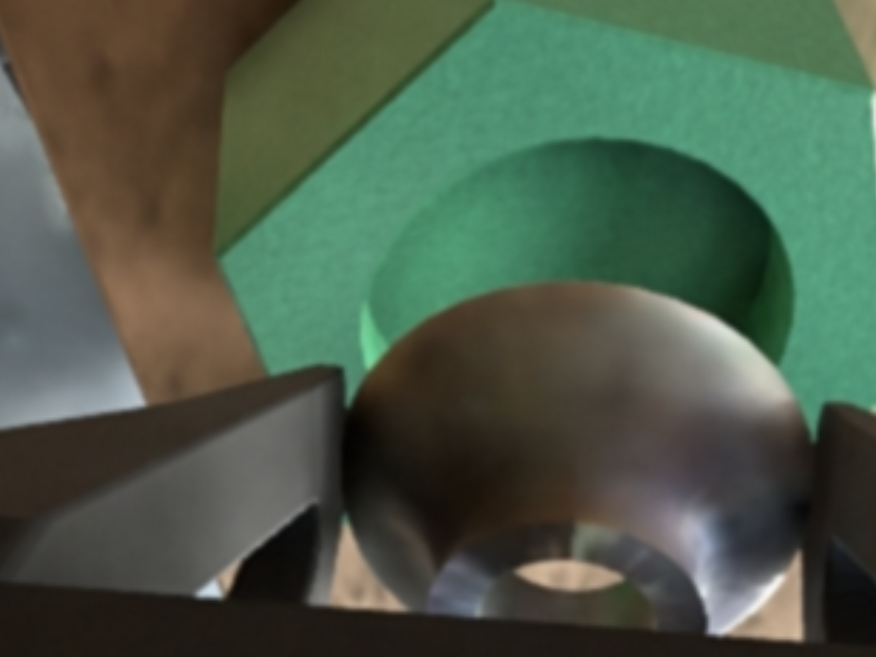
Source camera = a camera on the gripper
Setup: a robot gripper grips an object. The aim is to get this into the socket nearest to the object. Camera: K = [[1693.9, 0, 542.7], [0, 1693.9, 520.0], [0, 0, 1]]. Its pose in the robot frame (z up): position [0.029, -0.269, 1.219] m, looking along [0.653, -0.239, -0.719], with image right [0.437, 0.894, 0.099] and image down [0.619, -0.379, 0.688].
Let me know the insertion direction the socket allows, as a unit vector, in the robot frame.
[0.00, 0.00, -1.00]
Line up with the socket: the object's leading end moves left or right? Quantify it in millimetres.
right, 2.5 mm
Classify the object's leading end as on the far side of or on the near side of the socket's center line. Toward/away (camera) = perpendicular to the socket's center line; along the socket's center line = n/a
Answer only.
near side
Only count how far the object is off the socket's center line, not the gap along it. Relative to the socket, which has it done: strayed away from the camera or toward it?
toward
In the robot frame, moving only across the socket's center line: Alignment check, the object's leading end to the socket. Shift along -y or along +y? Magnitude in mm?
+y, 1.3 mm
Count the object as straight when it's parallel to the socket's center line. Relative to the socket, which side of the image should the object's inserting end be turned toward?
Left
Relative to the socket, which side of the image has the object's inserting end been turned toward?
Right
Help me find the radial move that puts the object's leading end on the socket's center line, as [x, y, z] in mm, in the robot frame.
[4.2, 1.3, 0.0]
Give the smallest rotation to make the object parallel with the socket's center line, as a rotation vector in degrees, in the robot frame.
[-8, 4, 0]
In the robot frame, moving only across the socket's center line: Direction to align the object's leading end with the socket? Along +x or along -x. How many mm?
+x, 4.2 mm
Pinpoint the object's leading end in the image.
(577, 460)
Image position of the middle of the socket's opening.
(579, 329)
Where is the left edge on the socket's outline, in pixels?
(366, 368)
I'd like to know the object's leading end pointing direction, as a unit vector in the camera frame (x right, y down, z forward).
[0.06, -0.69, 0.72]
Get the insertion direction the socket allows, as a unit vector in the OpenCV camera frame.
[-0.10, -0.69, 0.72]
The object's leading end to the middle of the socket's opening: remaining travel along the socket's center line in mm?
23.7 mm
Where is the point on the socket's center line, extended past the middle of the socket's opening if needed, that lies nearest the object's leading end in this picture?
(609, 484)
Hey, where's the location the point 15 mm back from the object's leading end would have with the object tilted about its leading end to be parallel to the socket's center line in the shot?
(597, 577)
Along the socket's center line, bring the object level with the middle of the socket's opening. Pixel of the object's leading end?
(550, 305)
